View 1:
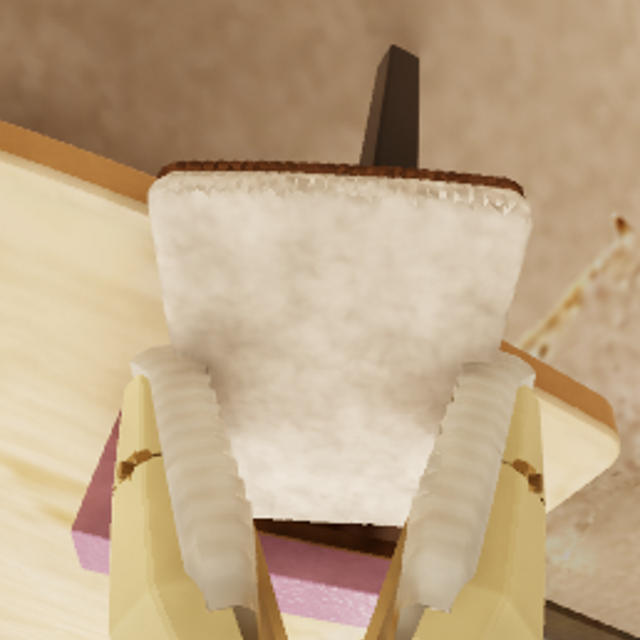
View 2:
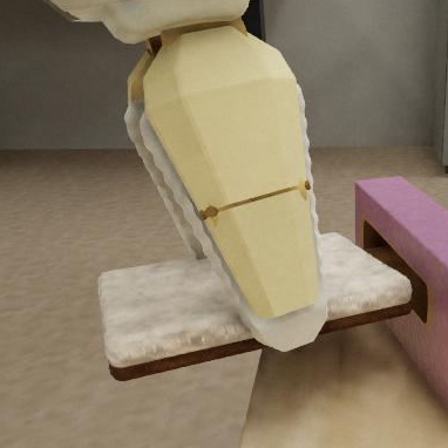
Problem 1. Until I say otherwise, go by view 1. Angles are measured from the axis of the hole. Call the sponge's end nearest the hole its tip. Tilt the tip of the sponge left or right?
Left

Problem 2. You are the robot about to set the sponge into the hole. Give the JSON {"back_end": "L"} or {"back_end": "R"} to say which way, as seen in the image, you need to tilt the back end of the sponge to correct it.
{"back_end": "R"}

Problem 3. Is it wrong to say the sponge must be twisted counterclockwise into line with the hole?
Yes
